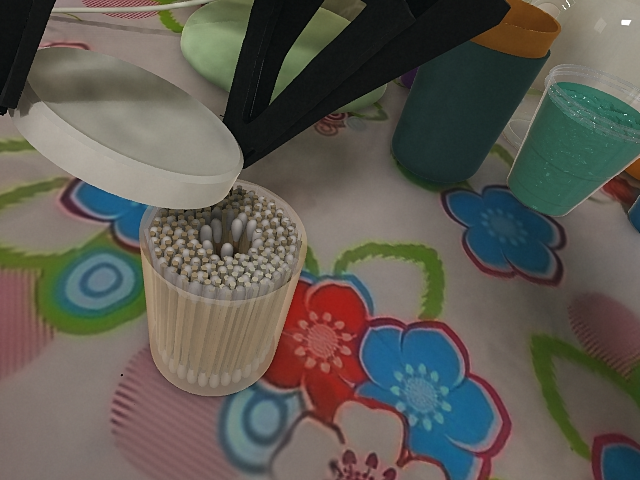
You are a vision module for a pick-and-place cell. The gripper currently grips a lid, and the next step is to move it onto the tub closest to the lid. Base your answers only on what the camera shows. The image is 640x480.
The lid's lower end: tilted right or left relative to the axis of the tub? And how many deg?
Left, 22 degrees

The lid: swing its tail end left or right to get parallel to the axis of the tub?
Left

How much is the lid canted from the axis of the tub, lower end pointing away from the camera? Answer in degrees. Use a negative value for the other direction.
-8

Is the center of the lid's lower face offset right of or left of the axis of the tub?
Left

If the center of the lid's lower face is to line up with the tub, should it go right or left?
Right
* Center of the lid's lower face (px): (133, 138)
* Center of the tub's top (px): (226, 229)
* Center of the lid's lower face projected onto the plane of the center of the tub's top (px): (141, 224)
